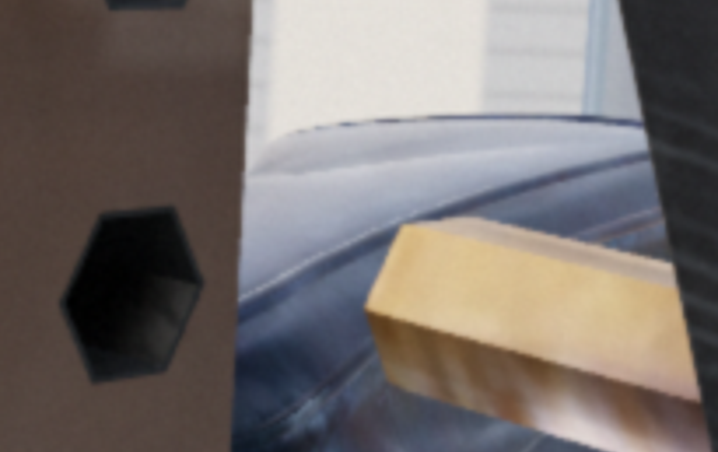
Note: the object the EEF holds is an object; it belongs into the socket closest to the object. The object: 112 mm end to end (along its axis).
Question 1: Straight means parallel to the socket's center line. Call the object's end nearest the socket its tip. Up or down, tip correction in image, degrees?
Down 2°

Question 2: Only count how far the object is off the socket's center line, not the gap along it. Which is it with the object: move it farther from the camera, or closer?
Move it farther from the camera, 1 mm.

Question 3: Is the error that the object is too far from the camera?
No

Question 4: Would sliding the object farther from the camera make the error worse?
No

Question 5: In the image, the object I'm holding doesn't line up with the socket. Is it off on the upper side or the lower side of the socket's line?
upper

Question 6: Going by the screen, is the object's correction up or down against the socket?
The correction is down on the screen.
